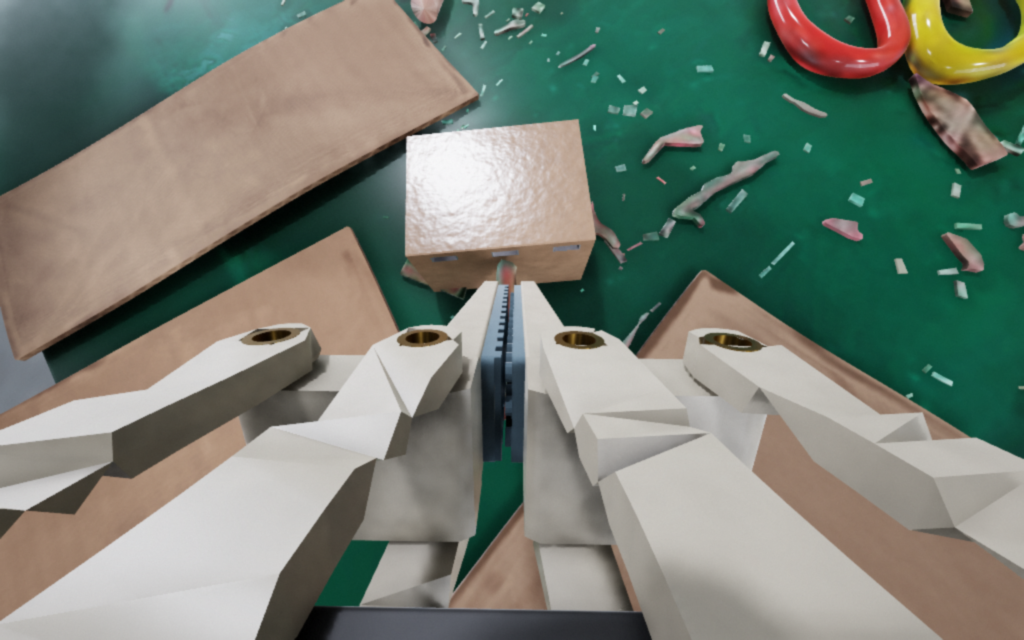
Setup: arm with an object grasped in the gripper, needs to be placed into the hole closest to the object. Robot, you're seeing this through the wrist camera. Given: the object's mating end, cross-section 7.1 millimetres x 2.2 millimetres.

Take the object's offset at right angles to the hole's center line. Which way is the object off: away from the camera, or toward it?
away
